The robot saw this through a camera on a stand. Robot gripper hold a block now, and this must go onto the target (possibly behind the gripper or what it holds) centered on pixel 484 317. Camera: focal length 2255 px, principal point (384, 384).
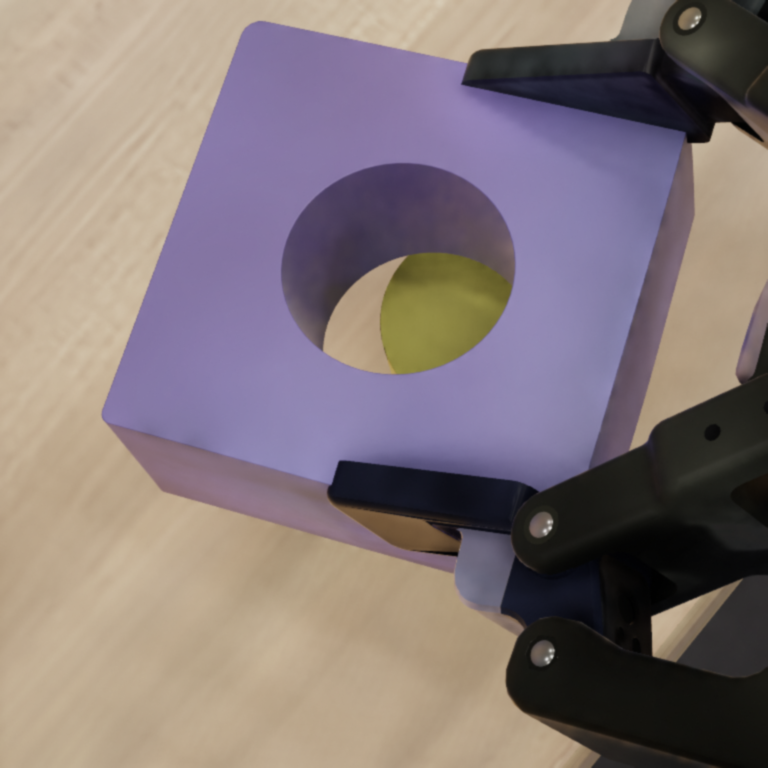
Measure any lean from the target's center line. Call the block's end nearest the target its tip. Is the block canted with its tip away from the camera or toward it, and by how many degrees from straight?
Tip toward the camera, 2°
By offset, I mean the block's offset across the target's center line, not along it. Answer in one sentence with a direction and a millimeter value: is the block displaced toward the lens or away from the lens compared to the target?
It is displaced 11.2 mm toward the lens.
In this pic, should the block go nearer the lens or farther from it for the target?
Farther
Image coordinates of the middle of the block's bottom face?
(428, 350)
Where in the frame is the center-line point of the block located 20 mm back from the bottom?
(413, 307)
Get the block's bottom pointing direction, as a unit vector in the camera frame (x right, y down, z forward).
[0.14, 0.34, 0.93]
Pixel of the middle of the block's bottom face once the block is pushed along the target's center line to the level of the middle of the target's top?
(432, 379)
